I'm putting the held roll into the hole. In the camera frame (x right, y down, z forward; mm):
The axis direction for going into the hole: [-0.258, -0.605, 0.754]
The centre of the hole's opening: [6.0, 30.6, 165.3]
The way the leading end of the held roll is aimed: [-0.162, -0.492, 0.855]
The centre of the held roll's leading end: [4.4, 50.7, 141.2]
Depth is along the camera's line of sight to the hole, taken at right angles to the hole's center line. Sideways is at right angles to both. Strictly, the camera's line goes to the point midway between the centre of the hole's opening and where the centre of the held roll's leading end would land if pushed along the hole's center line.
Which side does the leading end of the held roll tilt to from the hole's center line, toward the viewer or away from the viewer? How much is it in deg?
10° away
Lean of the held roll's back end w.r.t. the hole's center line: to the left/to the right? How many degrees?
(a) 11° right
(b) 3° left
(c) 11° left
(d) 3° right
b
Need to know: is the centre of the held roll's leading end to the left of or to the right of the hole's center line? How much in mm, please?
9.6 mm left
